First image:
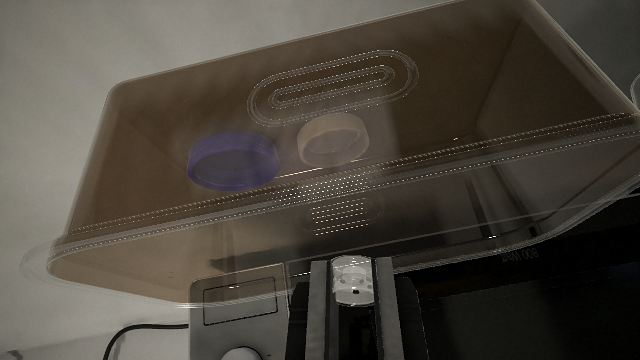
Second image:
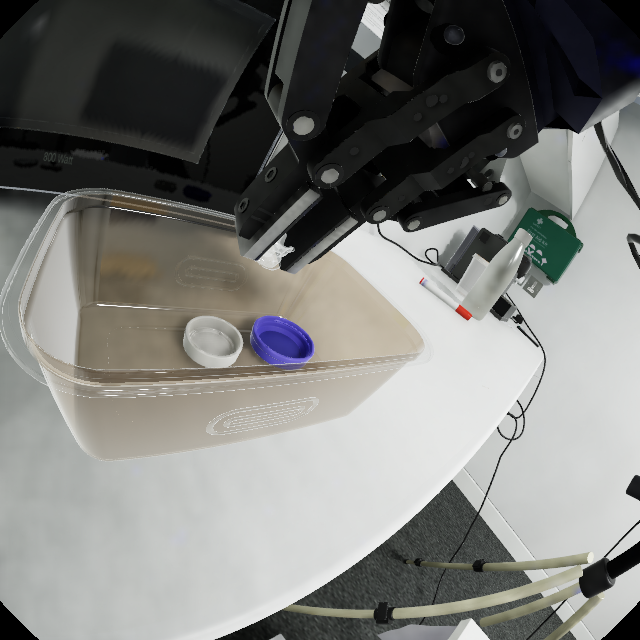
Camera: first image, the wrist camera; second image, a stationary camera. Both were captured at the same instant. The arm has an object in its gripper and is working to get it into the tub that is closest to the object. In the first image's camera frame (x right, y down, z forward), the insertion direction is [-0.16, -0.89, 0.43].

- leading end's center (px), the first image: (354, 264)
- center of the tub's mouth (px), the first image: (352, 253)
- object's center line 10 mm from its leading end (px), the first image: (353, 292)
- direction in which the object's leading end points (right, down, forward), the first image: [0.08, -0.80, 0.60]
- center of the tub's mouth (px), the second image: (260, 266)
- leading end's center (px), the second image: (260, 254)
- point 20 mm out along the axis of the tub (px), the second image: (281, 222)
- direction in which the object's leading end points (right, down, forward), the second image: [-0.70, 0.58, 0.41]
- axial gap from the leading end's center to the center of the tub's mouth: 3.1 mm
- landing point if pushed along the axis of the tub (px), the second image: (257, 260)
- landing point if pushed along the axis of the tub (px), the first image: (352, 256)
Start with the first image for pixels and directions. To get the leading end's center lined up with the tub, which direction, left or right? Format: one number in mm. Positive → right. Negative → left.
+0.2
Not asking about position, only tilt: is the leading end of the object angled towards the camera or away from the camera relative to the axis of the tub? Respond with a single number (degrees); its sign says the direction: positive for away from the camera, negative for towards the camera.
+13
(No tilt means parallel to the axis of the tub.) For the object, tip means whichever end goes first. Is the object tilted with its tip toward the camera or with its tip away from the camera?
It's tilted 13° with its tip away from the camera.
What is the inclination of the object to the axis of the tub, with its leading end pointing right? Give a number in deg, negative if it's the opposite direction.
+12
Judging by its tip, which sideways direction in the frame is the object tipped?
Right
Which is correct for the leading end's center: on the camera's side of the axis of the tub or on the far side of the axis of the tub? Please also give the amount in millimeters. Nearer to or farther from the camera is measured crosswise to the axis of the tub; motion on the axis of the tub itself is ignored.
far side, 4.7 mm
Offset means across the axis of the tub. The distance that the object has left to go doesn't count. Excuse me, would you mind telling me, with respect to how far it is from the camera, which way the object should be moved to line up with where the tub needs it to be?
Nearer the camera
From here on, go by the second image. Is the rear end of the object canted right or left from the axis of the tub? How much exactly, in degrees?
right, 17 degrees
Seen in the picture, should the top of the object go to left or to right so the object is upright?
left
